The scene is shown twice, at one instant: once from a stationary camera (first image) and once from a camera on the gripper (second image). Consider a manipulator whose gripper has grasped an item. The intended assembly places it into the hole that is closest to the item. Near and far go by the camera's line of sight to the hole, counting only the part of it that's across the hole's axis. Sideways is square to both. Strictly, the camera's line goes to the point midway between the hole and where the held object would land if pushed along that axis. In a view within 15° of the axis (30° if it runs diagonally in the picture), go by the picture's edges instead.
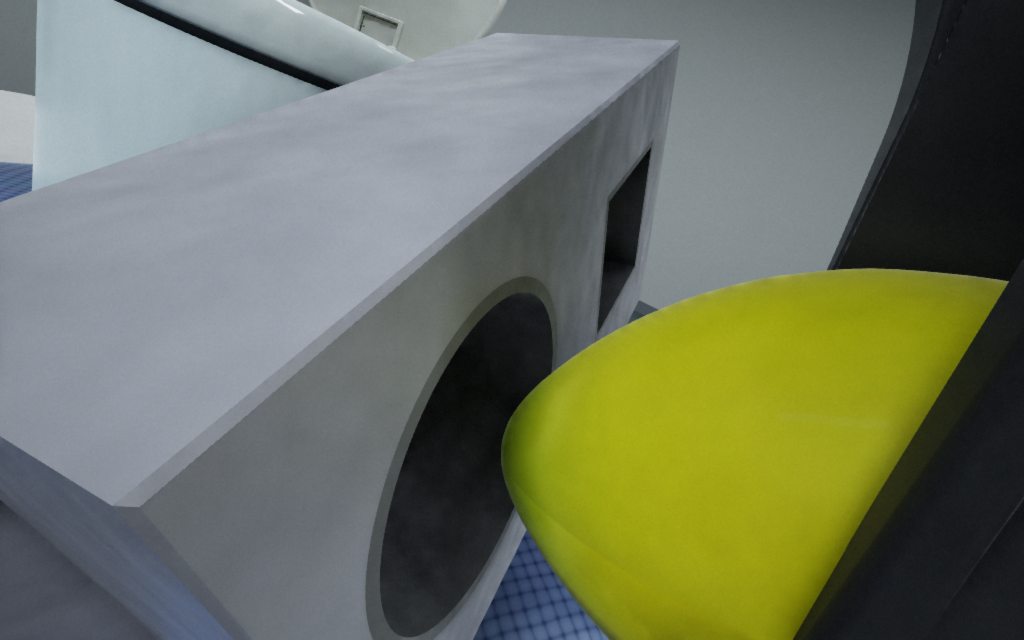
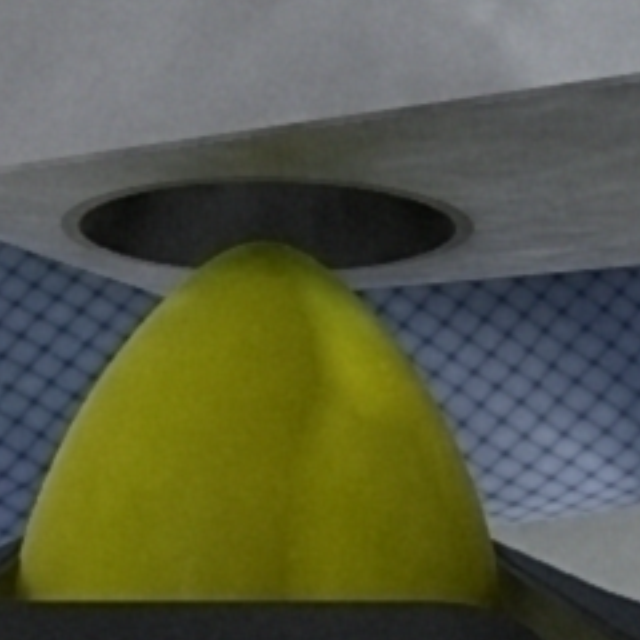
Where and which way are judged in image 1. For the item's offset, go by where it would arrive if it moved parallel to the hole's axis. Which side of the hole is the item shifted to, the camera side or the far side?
The camera side, 2.1 mm.
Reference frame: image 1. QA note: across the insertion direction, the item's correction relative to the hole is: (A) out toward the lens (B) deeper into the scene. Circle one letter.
B
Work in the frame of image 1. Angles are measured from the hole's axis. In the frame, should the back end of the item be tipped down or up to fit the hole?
down
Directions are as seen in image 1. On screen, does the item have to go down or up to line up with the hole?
Down
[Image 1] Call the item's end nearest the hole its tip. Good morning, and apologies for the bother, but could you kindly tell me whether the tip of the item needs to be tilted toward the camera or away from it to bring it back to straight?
Toward
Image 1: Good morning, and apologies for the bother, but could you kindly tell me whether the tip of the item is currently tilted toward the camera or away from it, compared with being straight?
Away
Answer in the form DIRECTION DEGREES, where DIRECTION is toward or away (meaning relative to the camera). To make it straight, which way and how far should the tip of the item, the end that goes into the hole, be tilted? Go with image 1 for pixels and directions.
toward 5
